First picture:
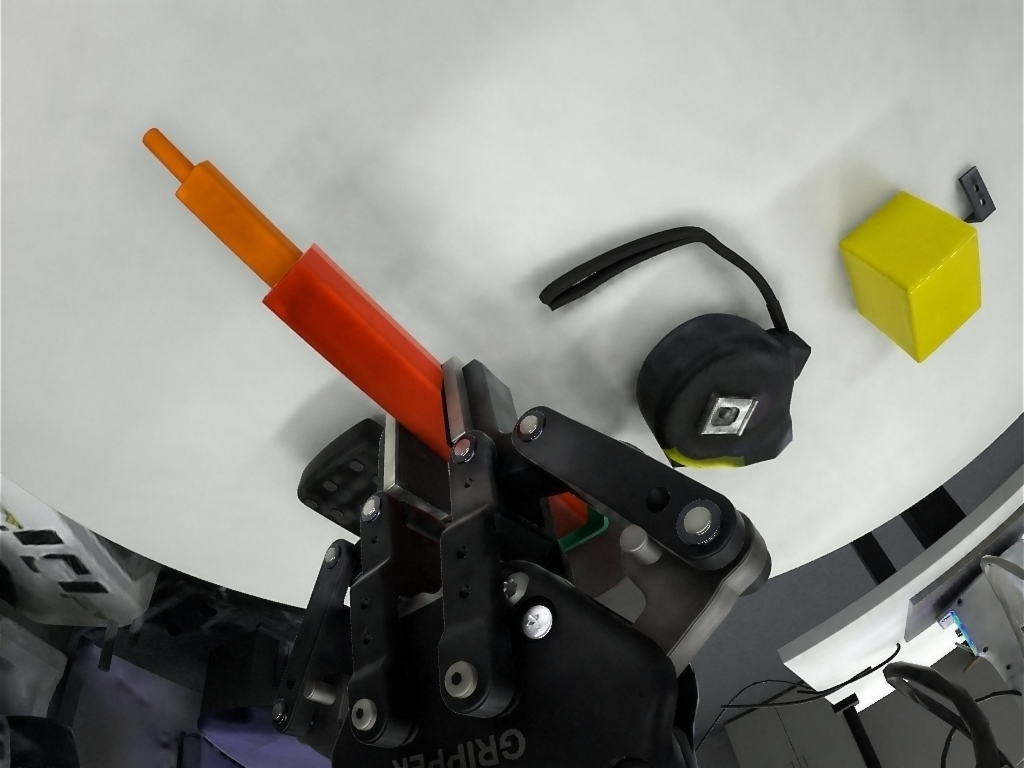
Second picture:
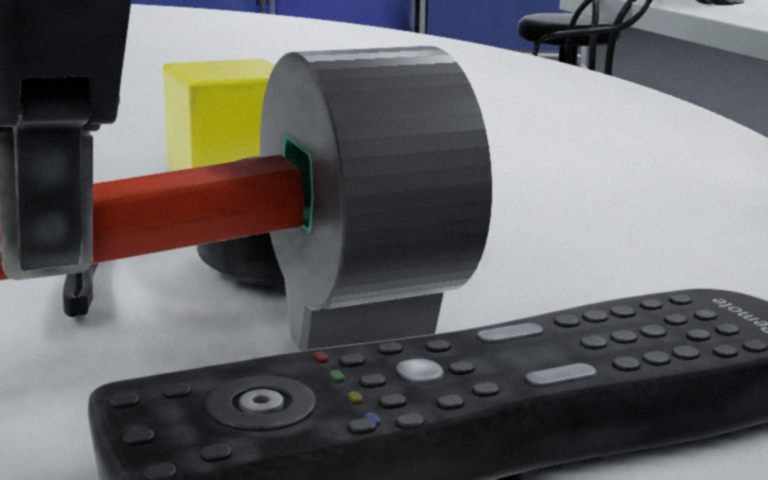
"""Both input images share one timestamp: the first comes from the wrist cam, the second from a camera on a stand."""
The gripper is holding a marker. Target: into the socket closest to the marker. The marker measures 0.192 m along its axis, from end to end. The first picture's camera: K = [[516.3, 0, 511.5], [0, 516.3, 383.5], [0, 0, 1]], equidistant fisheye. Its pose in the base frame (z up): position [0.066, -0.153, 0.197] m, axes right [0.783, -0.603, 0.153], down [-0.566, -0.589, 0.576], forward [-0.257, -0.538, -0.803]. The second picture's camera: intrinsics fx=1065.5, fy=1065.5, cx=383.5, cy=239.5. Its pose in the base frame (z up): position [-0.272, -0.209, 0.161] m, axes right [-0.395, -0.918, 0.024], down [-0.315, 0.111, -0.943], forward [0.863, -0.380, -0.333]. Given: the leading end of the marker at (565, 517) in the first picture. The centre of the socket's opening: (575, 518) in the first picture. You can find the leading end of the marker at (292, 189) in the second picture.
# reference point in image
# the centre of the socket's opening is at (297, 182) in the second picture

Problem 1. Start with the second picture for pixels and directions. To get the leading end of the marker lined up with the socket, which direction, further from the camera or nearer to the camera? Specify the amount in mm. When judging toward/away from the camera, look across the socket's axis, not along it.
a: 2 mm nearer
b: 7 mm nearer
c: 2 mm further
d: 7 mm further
c

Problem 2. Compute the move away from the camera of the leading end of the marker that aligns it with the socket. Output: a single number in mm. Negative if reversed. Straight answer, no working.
2
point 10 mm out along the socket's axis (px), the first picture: (561, 507)
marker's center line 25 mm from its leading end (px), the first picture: (527, 484)
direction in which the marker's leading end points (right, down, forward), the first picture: [0.62, 0.62, 0.48]
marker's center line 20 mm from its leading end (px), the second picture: (223, 201)
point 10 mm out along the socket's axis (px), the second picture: (263, 186)
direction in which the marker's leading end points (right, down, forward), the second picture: [0.91, -0.18, 0.37]
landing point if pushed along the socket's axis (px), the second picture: (300, 188)
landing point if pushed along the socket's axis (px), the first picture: (569, 519)
